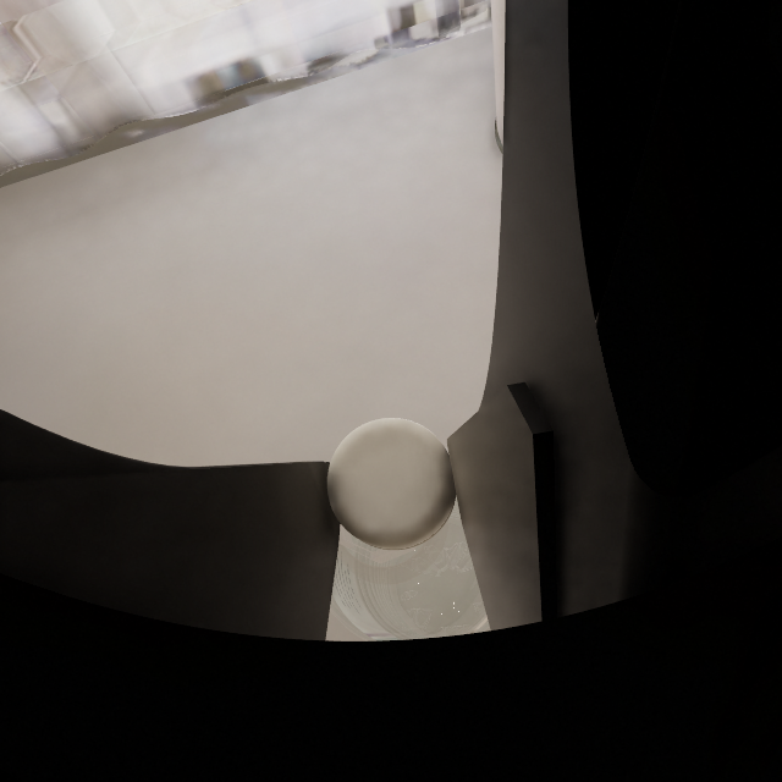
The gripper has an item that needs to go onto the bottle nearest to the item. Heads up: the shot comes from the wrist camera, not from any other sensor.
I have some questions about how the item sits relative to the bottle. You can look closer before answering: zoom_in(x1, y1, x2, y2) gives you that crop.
zoom_in(270, 340, 510, 580)
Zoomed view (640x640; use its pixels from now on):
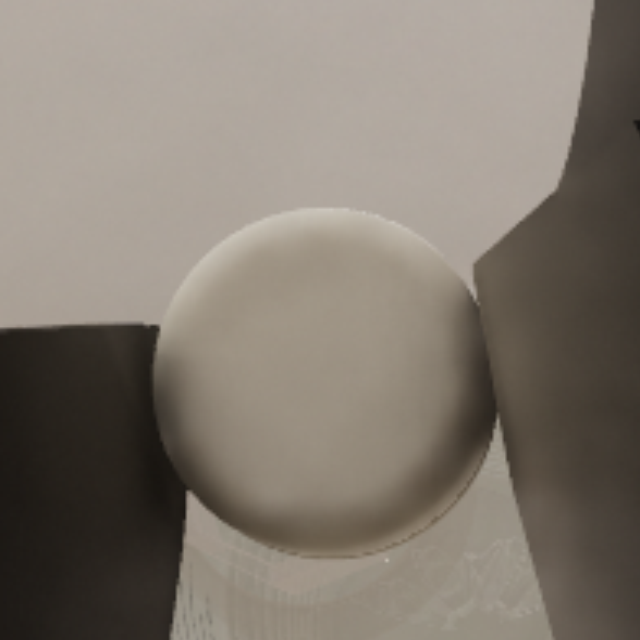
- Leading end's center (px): (334, 390)
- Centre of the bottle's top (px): (281, 446)
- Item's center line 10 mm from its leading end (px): (319, 372)
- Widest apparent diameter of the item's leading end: 329 px
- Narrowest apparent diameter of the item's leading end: 321 px
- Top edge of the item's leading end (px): (332, 232)
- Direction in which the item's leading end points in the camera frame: [0.13, 0.32, 0.94]
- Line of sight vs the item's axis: 11°
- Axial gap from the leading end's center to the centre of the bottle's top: 3.1 mm
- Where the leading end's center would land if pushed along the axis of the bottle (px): (341, 398)
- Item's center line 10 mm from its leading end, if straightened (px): (311, 360)

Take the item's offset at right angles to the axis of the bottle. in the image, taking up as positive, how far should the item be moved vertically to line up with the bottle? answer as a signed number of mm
-4.1 mm

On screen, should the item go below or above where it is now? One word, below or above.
below

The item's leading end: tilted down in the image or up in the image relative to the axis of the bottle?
Up

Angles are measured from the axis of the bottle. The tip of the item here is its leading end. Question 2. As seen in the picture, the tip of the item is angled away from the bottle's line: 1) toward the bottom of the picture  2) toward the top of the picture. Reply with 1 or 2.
2

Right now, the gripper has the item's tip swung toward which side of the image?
Left

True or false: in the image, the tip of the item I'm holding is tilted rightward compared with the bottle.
False

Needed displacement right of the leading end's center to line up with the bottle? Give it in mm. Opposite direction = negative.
-5.4
